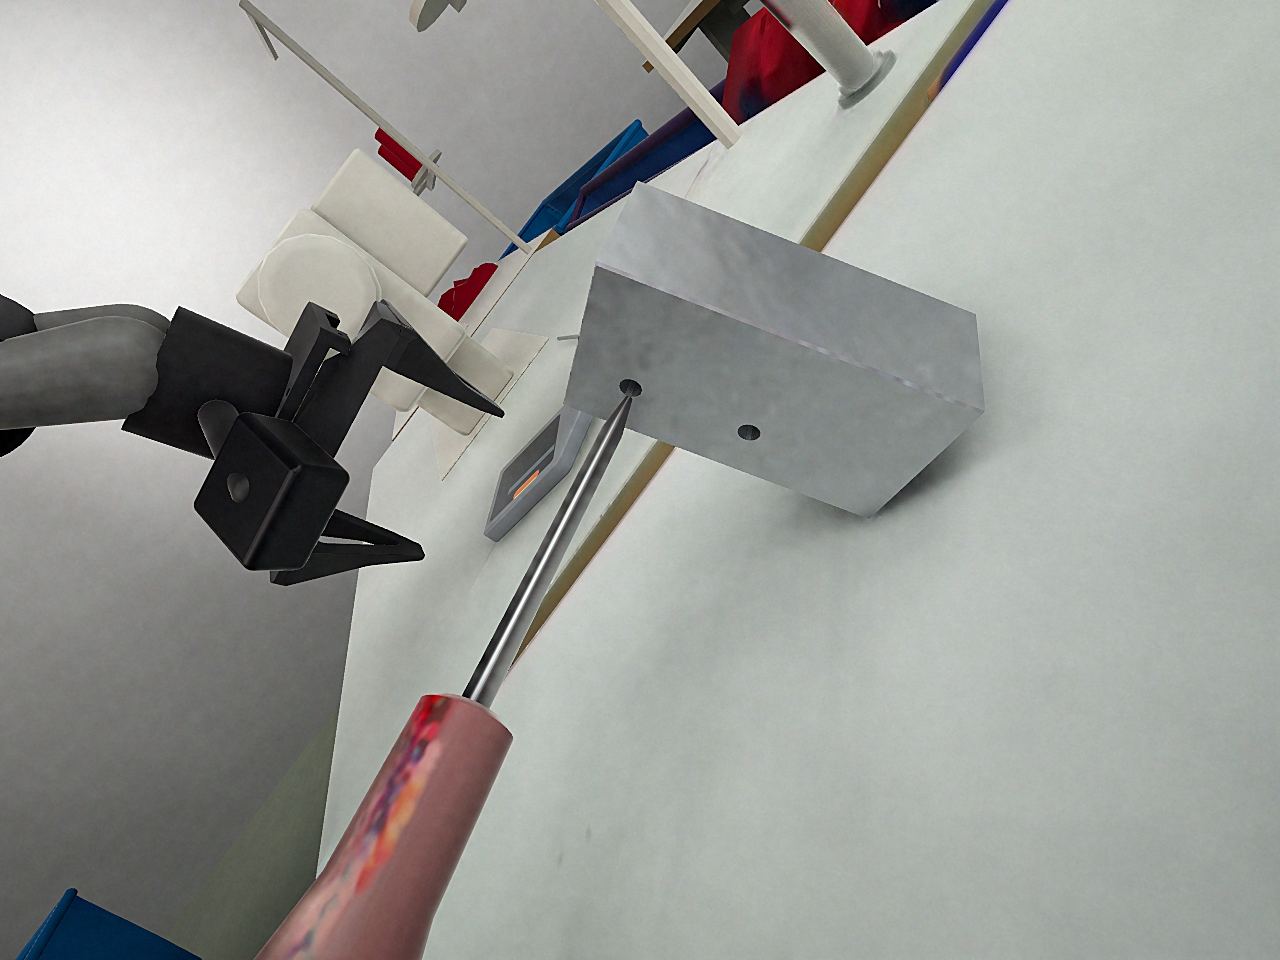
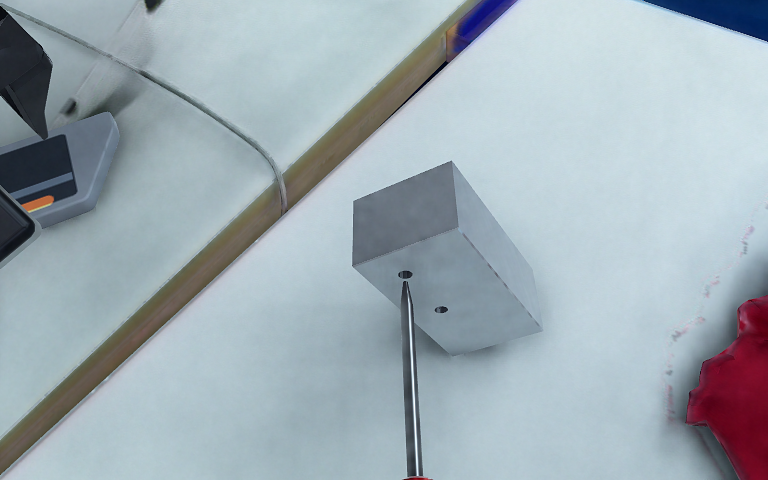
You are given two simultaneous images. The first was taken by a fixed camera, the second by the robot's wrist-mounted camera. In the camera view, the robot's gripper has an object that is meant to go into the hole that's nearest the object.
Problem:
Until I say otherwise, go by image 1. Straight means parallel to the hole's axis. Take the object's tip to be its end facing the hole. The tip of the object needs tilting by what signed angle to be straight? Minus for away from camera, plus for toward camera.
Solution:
+3°

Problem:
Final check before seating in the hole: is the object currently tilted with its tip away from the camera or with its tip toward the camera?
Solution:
It is tilted with its tip 3° away from the camera.

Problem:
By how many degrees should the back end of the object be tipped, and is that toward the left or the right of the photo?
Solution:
4°, toward the right.

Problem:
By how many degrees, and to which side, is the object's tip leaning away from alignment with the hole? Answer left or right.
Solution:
4 degrees, right

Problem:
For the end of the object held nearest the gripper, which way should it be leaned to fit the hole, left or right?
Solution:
right
